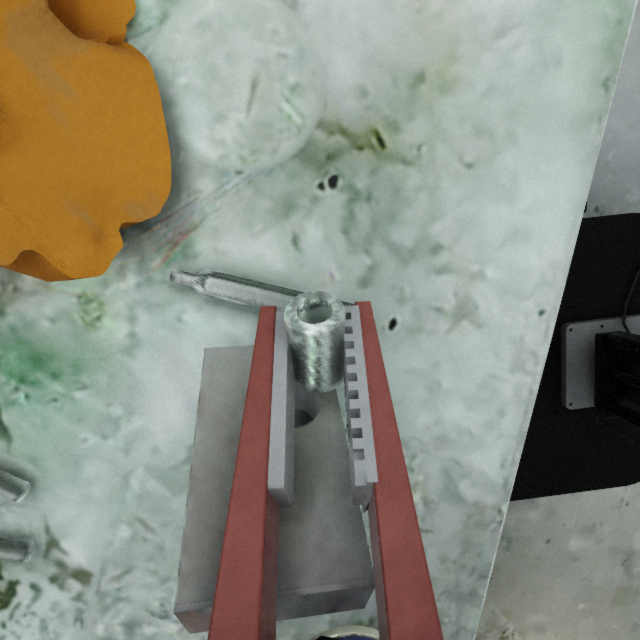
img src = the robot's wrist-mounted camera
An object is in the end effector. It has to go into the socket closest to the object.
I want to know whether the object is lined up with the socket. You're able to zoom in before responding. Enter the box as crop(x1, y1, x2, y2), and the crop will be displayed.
crop(180, 240, 430, 490)
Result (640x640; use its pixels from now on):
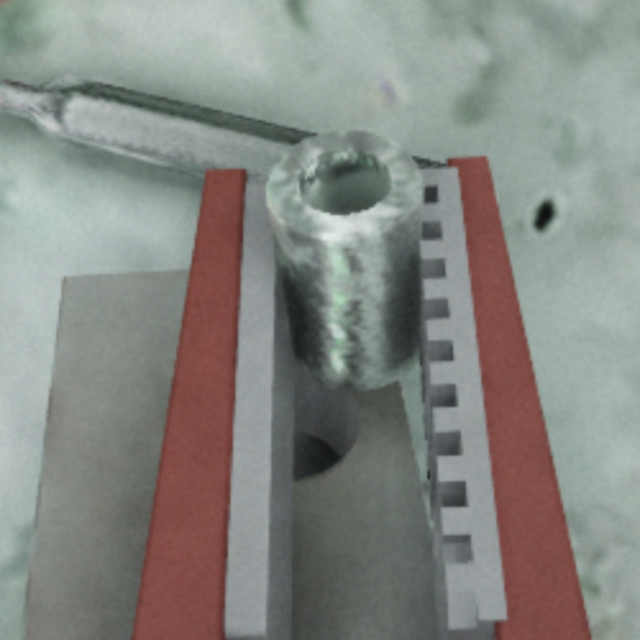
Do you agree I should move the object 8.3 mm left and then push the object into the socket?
Not yet. Tilt the object's back end 6° right and 7° away from the camera, pivoting on its leading end. Then make that move, and push it straight in.
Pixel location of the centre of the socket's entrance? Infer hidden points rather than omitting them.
(278, 417)
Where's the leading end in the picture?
(357, 342)
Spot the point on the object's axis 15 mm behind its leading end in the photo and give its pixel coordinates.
(349, 254)
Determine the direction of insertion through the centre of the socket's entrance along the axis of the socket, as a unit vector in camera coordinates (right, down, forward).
[-0.05, 0.74, 0.67]
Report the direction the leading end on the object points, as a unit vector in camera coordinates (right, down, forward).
[0.05, 0.66, 0.75]
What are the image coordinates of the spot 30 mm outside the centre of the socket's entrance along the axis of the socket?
(278, 223)
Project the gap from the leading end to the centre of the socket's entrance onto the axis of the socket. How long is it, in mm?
12.6 mm
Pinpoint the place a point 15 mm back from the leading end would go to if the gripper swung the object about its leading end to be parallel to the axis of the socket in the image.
(365, 239)
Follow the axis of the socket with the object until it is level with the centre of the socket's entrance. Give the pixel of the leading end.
(351, 414)
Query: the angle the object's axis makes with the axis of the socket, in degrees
9
